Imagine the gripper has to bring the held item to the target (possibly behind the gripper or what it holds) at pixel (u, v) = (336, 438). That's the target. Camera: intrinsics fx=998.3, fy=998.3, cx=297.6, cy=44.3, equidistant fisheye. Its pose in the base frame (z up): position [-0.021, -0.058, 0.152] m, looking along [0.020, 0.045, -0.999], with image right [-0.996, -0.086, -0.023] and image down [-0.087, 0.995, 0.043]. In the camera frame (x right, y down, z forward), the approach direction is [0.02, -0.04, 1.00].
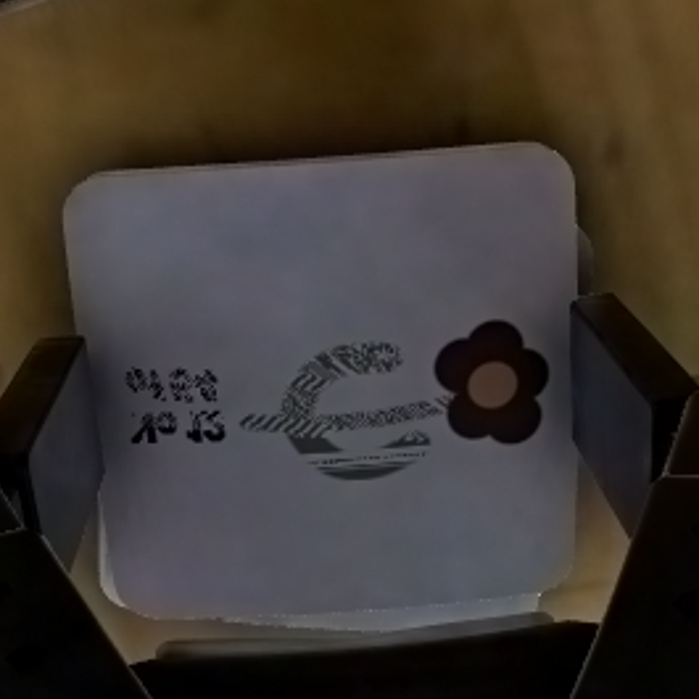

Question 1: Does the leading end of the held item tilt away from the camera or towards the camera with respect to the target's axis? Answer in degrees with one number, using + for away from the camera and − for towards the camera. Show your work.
If it were straight, the held item would be seen about 23° from end-on
It's seen about 23° from end-on
Its rear end leans 23 - 23 = 0°
Final answer: 0

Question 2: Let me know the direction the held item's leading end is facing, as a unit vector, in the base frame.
[0.01, 0.00, -1.00]

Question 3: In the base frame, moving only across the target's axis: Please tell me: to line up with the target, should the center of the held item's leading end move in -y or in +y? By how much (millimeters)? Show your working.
Move right ≈ 0.4 mm, along [-0.99, -0.12, 0.00]
Move away from the camera ≈ 7.6 mm, along [-0.12, 0.99, 0.00]
y: 0.4 × -0.12 + 7.6 × 0.99 = 7.5 mm
Final answer: +y, 7.5 mm

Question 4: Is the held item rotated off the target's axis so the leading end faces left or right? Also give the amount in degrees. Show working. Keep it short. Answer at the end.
Leading end at (332, 398)
10 mm back along its center line: (334, 427)
If it were straight, that would be at (333, 426)
The difference has a component of 1.0 px right
At about 7.57 px/mm, that's 1.0 / 7.57 = 0.1 mm
Its rear end leans asin(0.1 / 10) = 1° that way, so its leading end points left
Final answer: Left, 1°

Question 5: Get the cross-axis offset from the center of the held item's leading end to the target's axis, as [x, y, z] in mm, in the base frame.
[-1.3, 7.5, 0.0]

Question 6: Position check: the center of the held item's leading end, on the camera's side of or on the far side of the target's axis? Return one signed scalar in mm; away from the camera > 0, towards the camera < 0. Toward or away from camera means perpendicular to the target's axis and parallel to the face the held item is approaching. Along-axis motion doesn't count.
-7.6

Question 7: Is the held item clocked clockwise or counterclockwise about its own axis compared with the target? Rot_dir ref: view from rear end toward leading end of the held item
Counterclockwise

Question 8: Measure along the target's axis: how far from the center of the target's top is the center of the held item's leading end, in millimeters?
2.4 mm

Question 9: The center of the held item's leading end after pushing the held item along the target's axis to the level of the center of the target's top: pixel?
(332, 392)
